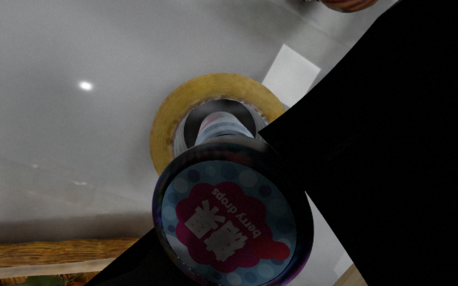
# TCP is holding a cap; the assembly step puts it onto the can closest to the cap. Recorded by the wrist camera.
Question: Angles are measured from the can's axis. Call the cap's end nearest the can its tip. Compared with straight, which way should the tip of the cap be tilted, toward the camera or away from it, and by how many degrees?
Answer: Toward the camera, 11.1°

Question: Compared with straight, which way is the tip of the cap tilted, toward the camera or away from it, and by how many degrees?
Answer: Away from the camera, 11.1°

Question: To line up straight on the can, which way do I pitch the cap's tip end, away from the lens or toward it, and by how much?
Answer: Toward the lens, 11.1°

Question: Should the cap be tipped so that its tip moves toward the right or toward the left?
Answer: Its tip should move toward the left.

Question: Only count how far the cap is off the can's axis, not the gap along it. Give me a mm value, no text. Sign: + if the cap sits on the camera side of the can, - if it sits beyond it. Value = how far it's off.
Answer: 2.9

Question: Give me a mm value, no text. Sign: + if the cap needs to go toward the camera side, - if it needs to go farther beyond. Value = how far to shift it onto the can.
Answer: -2.9

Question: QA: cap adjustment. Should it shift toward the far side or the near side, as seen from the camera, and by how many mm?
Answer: Far side, 2.9 mm
